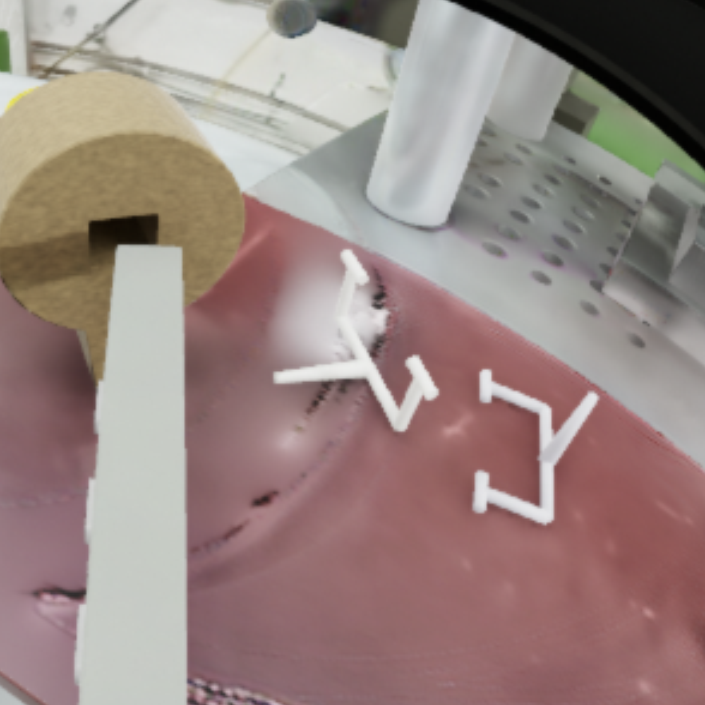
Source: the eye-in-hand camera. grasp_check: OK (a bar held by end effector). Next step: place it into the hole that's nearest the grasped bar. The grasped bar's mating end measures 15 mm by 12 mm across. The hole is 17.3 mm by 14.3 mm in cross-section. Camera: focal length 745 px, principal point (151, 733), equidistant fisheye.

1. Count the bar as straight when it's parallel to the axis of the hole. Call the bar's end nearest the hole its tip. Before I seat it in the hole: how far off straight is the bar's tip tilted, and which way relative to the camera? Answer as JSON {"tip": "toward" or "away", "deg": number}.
{"tip": "away", "deg": 9}
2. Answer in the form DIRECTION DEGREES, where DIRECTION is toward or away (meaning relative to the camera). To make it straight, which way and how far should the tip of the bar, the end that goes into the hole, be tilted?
toward 9
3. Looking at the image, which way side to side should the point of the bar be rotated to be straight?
Left
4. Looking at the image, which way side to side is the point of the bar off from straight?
Right
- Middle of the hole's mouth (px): (123, 239)
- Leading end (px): (148, 264)
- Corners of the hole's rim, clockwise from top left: (88, 221), (159, 213), (156, 258), (89, 266)
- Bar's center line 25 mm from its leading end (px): (146, 324)
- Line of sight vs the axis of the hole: 36°
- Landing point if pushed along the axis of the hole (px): (135, 236)
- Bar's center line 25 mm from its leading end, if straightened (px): (177, 328)
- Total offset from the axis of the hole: 3.0 mm
